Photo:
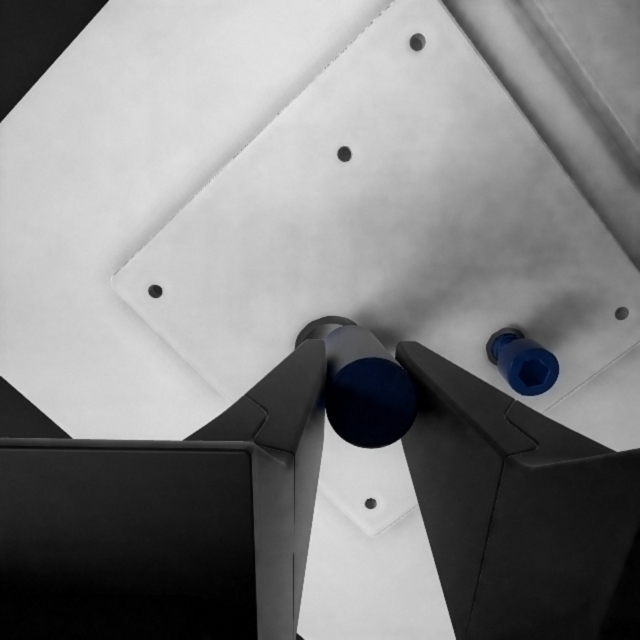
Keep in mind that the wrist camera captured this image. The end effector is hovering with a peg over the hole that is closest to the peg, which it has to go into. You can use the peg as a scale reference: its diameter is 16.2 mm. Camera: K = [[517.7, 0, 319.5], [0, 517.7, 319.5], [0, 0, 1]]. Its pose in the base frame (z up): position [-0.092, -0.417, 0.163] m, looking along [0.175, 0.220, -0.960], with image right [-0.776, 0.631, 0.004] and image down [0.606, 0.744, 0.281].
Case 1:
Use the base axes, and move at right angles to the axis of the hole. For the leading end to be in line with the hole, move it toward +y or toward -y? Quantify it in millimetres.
1.5 mm -y
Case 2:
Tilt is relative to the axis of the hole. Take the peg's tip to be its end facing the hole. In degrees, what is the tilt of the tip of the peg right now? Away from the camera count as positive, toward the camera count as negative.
+10.0°
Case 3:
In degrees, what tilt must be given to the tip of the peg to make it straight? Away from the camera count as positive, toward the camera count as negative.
-10.0°
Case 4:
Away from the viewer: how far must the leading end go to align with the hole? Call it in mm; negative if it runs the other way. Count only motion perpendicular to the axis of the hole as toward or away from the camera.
1.4
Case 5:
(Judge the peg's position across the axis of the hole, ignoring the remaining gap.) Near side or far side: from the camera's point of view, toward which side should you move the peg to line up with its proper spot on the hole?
Far side
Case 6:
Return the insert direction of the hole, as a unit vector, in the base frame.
[0.00, 0.00, -1.00]
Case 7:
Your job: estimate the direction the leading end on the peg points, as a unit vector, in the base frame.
[0.12, 0.13, -0.98]
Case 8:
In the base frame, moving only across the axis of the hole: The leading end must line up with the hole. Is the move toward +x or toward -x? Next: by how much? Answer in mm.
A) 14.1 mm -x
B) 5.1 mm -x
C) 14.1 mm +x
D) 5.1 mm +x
D
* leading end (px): (350,354)
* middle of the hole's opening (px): (331,352)
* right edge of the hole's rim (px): (362,349)
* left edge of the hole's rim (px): (300,356)
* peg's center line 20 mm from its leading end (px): (357,370)
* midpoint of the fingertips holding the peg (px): (353,363)
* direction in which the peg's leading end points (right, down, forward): [-0.02, -0.11, 0.99]
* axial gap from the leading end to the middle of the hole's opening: 7.1 mm
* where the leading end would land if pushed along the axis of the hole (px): (349,345)
